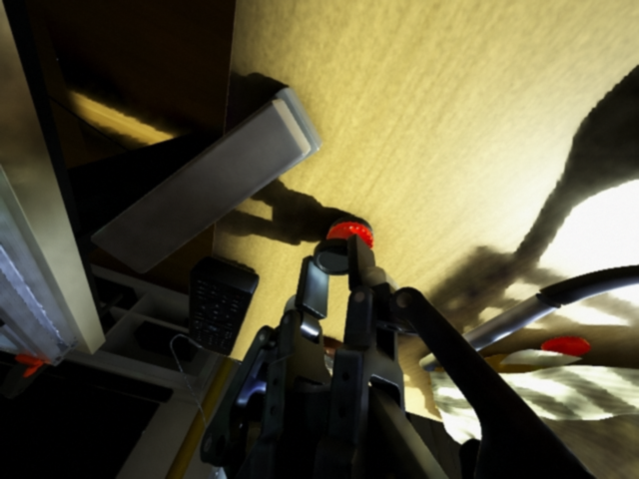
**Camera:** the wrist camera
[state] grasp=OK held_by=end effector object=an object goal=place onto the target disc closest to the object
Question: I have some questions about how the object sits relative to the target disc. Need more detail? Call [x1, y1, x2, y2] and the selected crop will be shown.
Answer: [270, 170, 410, 310]
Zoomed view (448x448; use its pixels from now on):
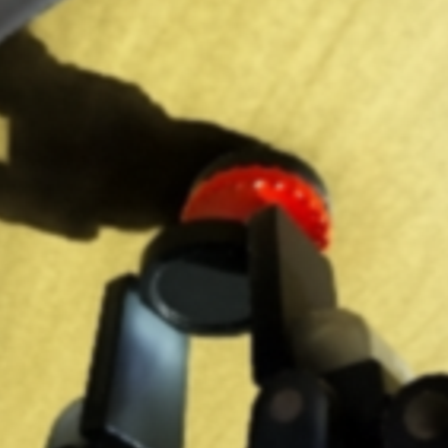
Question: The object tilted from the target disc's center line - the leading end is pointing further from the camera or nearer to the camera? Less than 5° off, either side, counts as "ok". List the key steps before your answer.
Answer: Leading end at [214, 269]
10 mm back along its center line: [214, 307]
If it were straight, that would be at [211, 303]
The difference has a component of 4.8 px further from the camera
At about 3.55 px/mm, that's 4.8 / 3.55 = 1.4 mm
Its tail end leans asin(1.4 / 10) = 8° that way, so its leading end points nearer to the camera
So: Nearer
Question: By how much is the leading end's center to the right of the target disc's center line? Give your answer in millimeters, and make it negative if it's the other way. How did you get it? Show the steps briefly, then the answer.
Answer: Leading end at [214, 269], target disc at [253, 242]
Gap along the axis ≈ 6.0 mm
Pushed straight on, it lands at [216, 251]
Its miss has a component of 36.6 px to the left
Scale that way ≈ 4.64 px/mm
Offset = 36.6 / 4.64 = 7.9 mm
So: -7.9
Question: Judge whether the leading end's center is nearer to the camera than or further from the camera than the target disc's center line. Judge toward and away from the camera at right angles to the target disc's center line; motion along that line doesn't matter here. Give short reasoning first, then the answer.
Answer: Leading end at [214, 269], target disc at [253, 242]
Gap along the axis ≈ 6.0 mm
Pushed straight on, it lands at [216, 251]
Its miss has a component of 11.3 px further from the camera
Scale that way ≈ 3.54 px/mm
Offset = 11.3 / 3.54 = 3.2 mm
So: Further
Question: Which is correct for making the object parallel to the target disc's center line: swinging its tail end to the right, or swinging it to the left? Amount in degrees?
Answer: 3° left
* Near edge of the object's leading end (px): [216, 216]
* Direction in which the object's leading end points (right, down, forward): [0.07, -0.71, 0.70]
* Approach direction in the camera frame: [0.13, -0.61, 0.78]
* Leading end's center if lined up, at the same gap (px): [253, 260]
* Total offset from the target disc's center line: 8.5 mm
